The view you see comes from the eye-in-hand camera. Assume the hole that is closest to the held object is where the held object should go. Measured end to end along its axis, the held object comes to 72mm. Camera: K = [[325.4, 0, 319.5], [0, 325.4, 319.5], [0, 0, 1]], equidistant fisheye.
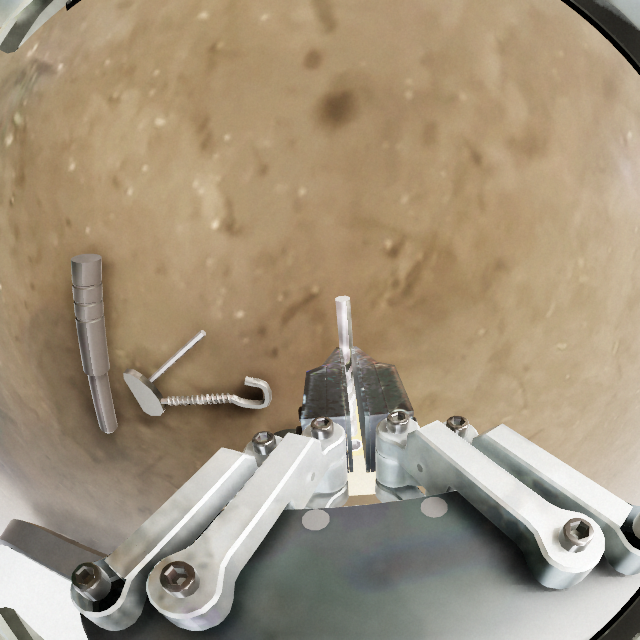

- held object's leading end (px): (351, 432)
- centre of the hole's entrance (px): (354, 445)
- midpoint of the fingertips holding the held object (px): (346, 351)
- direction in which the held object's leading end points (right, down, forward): [0.10, 0.89, 0.44]
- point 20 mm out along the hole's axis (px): (348, 417)
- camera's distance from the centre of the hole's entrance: 17.5 cm
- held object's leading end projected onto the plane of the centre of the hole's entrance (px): (355, 447)
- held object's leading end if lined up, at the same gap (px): (350, 430)
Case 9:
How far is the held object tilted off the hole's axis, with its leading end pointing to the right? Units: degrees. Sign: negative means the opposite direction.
-6
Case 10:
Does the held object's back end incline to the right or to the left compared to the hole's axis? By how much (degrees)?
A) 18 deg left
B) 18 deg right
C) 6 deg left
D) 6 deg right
D
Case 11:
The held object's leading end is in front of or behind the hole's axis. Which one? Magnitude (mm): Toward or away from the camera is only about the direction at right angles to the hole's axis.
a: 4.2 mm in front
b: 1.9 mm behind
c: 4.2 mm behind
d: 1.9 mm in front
d
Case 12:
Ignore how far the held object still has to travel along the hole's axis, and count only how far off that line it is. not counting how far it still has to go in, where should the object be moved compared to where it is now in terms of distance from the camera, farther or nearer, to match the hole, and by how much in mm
farther, 1.9 mm
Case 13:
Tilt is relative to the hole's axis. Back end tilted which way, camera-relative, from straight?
Toward the camera.
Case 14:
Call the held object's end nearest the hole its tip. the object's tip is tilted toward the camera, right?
no
